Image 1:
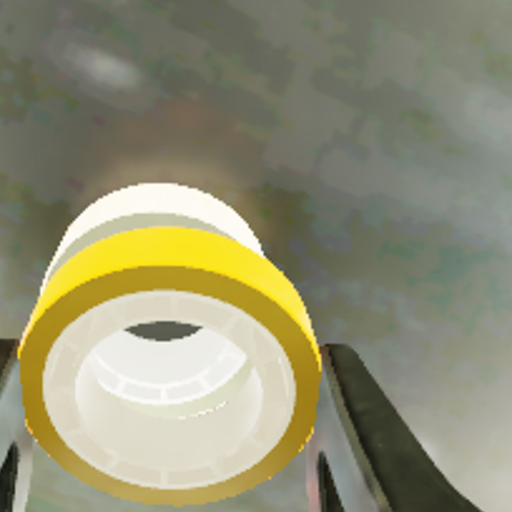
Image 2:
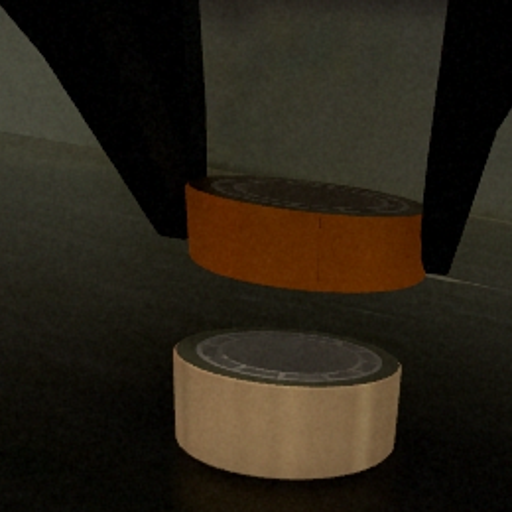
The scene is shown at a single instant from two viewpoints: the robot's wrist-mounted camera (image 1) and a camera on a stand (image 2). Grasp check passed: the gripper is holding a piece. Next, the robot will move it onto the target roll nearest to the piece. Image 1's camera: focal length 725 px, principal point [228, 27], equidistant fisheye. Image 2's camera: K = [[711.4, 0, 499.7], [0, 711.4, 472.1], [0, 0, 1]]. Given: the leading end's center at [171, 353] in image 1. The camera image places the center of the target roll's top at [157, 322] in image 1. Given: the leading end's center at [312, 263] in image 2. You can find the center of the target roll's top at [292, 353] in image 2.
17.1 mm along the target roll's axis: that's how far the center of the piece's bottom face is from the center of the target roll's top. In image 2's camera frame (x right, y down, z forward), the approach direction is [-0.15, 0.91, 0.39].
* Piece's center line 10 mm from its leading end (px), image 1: [168, 390]
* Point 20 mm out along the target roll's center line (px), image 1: [153, 379]
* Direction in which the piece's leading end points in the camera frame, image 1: [-0.04, -0.11, 0.99]
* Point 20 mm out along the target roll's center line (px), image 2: [296, 247]
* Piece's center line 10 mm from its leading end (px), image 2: [313, 207]
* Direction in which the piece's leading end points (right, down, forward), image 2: [-0.14, 0.88, 0.45]
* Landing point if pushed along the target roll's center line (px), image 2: [308, 351]
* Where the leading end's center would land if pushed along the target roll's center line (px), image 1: [172, 307]
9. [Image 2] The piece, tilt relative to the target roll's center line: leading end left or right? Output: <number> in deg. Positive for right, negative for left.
2
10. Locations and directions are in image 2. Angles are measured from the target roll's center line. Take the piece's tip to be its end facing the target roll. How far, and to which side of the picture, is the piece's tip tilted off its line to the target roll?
2° to the right
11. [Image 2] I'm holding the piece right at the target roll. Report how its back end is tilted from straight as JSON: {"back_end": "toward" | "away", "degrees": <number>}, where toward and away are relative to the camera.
{"back_end": "toward", "degrees": 4}
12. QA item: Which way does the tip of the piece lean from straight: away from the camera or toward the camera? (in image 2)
The tip leans 4° away from the camera.
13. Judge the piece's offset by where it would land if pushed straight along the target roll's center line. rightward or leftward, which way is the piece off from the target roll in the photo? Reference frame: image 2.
rightward
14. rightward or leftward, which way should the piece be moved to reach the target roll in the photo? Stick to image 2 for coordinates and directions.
leftward
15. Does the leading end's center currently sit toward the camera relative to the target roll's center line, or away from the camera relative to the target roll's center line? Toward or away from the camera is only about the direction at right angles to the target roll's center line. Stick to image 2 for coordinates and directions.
Away
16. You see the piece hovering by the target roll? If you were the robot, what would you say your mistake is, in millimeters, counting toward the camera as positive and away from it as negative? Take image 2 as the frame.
-3 mm
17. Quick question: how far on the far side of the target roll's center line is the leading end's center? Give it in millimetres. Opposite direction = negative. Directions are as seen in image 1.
-3
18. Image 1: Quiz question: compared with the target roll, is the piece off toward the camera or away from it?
Toward it
